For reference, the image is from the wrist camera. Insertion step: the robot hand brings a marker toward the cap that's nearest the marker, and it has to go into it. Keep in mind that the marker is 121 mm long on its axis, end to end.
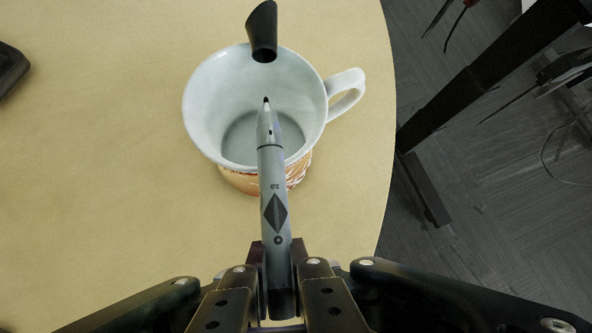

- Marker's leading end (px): [265, 95]
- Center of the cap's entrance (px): [264, 55]
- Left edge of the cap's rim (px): [253, 55]
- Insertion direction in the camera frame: [-0.05, -0.96, 0.26]
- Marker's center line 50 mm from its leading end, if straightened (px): [267, 174]
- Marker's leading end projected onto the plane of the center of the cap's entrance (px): [264, 58]
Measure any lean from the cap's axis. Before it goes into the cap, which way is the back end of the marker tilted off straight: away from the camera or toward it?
The back end is tilted 4.8° toward the camera.
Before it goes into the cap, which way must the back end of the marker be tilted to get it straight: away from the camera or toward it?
The back end must be tilted 4.8° away from the camera.
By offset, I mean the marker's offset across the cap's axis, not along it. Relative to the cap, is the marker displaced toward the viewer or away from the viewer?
Away from the viewer
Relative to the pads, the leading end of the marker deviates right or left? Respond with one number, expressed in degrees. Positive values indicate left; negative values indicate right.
0.8
